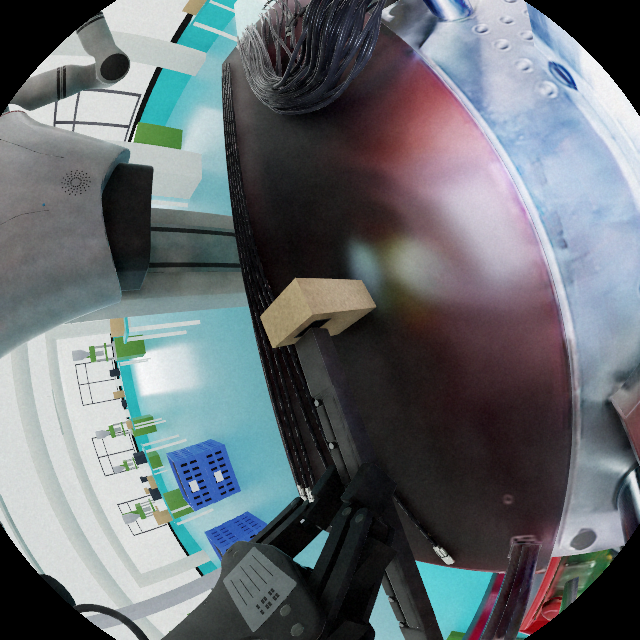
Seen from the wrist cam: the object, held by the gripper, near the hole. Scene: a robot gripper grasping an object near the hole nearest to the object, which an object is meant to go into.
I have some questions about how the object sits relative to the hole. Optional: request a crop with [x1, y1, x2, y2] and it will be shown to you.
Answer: [240, 270, 400, 430]
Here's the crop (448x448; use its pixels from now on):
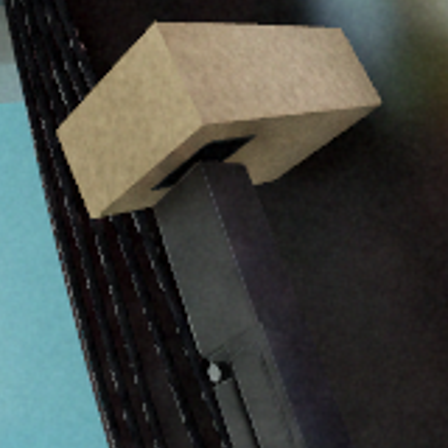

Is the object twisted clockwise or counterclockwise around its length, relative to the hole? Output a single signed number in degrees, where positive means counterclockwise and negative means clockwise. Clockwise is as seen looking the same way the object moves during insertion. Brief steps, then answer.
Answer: Across its leading end, its midline runs from (172, 182) to (220, 183)
Matched to the hole, that would run from (173, 182) to (220, 184)
So it's rolled about 2° counterclockwise
=> 2

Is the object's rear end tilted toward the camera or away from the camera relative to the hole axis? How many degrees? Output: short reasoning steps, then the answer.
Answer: If it were straight, the object would be seen about 76° from end-on
It's seen about 66° from end-on
Its rear end leans 76 - 66 = 10° toward the camera, so its leading end points away from the camera
=> toward, 10°

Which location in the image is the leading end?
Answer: (197, 183)

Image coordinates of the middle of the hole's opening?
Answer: (202, 163)

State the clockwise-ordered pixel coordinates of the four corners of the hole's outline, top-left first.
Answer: (153, 188), (208, 143), (253, 137), (197, 180)

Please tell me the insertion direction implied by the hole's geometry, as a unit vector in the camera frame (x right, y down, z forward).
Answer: [-0.42, -0.87, 0.27]

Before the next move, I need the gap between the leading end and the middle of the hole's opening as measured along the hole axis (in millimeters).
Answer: 3.3 mm

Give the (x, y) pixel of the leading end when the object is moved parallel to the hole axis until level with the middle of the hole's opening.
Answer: (190, 168)

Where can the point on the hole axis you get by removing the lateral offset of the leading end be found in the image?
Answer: (209, 177)

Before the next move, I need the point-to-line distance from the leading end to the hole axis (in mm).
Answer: 2.6 mm
